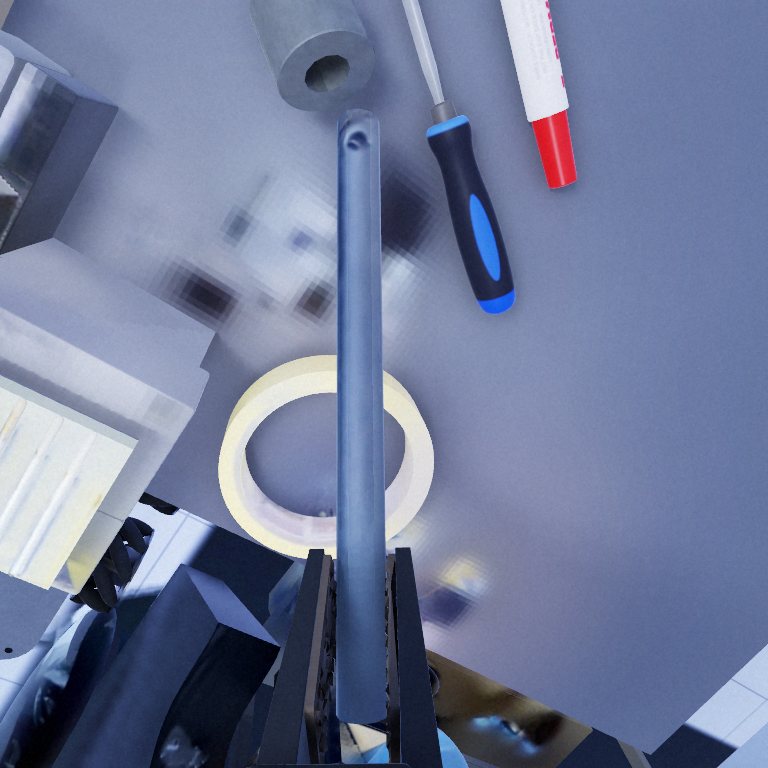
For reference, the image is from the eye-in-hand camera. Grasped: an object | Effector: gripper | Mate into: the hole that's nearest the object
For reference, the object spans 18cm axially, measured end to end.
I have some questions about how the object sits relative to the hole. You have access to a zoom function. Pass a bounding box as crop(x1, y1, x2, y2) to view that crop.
crop(250, 0, 540, 290)
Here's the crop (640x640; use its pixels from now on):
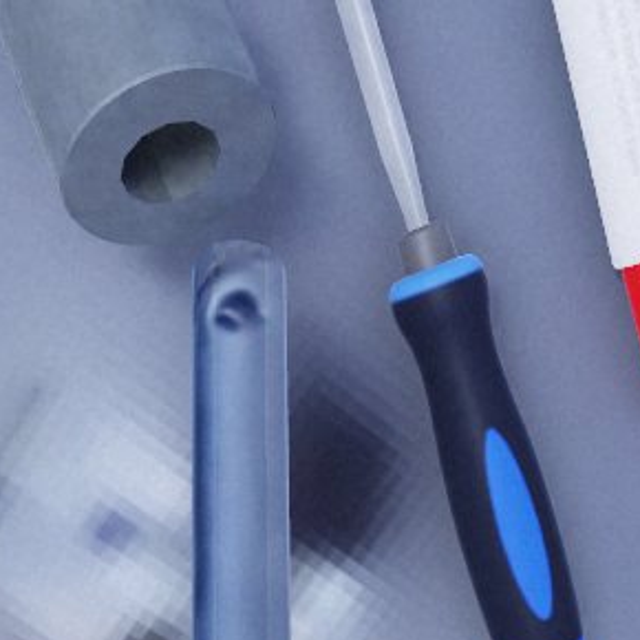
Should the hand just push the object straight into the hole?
Not yet. Tilt the object's rear end 19.4° right and 4.5° to the far side, pivoting on its leading end. Move the object 3.3 mm left and 5.4 mm to the near side. Then push it straight in.
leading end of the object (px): (238, 270)
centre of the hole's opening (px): (170, 164)
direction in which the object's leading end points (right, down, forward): [-0.01, -0.98, 0.19]
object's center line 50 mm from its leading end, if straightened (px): (358, 561)
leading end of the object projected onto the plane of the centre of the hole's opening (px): (200, 177)
